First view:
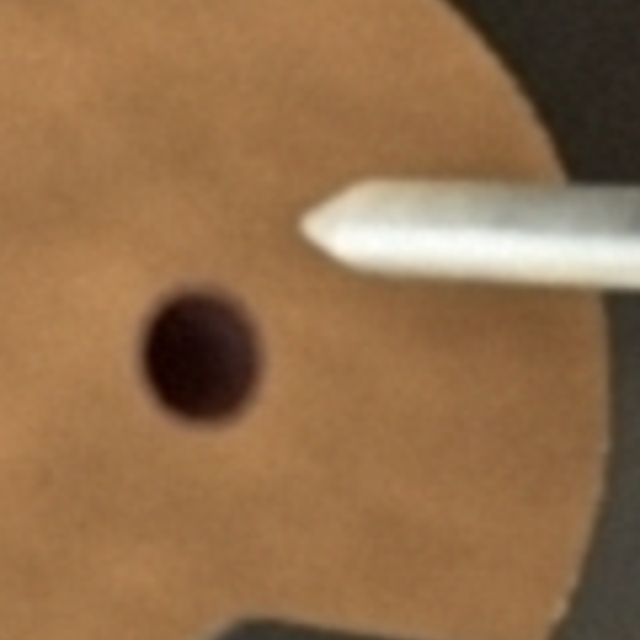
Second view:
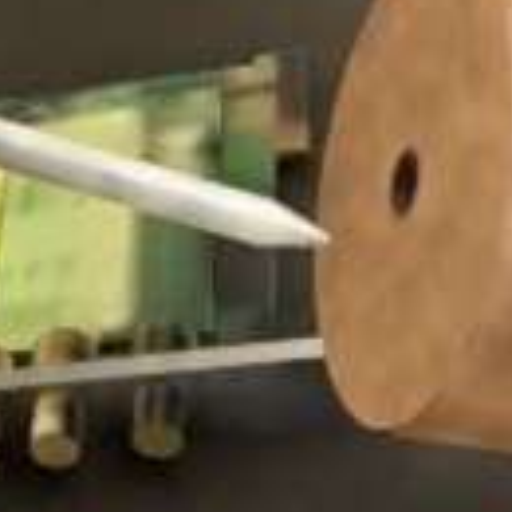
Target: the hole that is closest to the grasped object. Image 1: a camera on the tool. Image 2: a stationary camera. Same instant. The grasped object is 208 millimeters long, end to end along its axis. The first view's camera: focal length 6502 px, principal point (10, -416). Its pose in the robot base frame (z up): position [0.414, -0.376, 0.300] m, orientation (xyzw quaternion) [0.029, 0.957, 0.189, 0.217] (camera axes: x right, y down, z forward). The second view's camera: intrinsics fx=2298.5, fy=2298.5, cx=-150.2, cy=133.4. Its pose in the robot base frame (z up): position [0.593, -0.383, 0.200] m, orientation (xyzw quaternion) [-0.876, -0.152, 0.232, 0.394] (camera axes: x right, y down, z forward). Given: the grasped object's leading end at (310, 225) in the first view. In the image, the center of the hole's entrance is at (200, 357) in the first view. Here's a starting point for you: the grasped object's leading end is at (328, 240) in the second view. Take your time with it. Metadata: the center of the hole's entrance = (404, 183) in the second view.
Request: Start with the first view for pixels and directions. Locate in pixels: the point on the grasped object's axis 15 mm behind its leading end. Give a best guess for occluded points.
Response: (478, 232)
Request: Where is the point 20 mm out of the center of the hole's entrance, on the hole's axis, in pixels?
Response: (425, 309)
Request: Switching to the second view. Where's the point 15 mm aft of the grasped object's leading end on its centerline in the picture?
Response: (166, 192)
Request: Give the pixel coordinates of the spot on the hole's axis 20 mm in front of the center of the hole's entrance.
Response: (182, 150)
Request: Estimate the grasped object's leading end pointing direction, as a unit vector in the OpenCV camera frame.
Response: [0.95, 0.28, 0.11]
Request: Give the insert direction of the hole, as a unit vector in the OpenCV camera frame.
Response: [0.98, 0.14, 0.14]
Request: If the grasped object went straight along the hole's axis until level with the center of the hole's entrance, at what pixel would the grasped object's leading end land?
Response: (390, 249)
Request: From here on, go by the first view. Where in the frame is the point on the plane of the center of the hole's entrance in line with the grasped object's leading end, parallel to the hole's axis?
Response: (250, 240)
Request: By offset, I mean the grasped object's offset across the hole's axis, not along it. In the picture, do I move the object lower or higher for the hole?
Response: Move it lower in the picture.
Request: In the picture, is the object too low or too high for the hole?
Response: It's too high in the picture.
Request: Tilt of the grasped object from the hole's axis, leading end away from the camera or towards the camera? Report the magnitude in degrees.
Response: 3° away
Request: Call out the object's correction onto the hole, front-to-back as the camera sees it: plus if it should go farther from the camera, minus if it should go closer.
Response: -4 mm
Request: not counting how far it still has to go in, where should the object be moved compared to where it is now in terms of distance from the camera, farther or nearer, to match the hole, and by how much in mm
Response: nearer, 4 mm
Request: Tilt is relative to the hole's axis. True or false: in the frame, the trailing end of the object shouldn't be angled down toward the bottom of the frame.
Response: True
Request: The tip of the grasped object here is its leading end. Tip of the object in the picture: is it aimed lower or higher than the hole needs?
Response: higher
